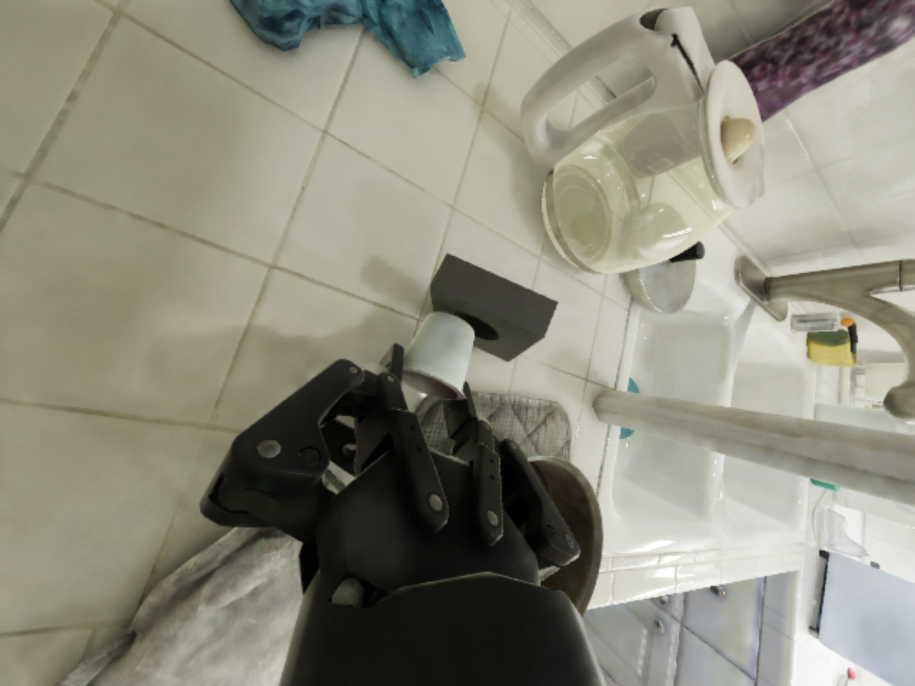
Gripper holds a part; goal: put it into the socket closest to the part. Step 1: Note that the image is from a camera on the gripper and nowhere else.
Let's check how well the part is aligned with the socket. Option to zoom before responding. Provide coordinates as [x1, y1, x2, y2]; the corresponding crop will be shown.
[370, 240, 530, 400]
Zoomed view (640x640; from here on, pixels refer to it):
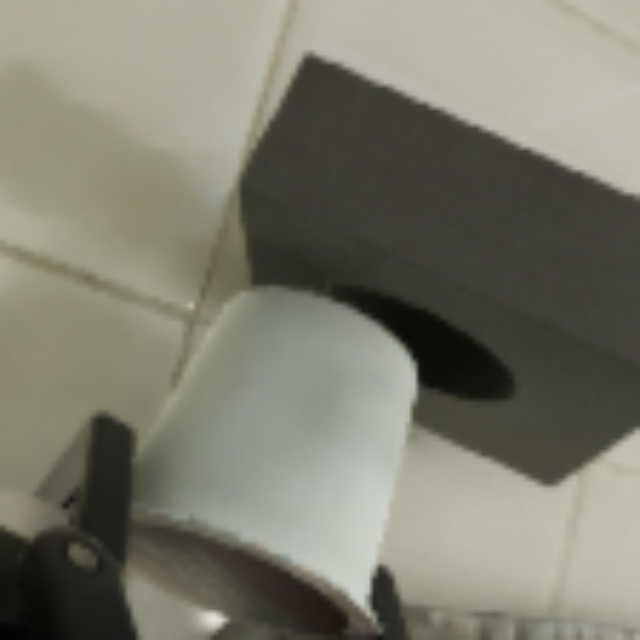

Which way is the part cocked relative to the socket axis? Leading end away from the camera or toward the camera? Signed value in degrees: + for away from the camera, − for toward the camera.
11.9

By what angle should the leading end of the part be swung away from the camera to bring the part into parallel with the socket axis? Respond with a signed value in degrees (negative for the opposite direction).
-11.9

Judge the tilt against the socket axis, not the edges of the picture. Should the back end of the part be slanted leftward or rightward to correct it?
It should be slanted leftward.

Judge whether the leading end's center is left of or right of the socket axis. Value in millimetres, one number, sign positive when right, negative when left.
-14

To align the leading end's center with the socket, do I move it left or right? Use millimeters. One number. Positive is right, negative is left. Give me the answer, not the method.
14

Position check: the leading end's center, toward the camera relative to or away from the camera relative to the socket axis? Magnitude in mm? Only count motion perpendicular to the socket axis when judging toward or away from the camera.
Unclear from this view: probably between 12 mm toward and 2 mm away. A closer look or another angle would help.
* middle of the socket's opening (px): [408, 345]
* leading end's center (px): [320, 346]
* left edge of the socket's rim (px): [302, 294]
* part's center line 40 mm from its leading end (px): [237, 554]
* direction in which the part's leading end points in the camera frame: [0.32, -0.85, 0.42]
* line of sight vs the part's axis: 62.6 degrees
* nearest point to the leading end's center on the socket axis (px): [391, 381]
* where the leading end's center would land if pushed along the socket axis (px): [338, 311]
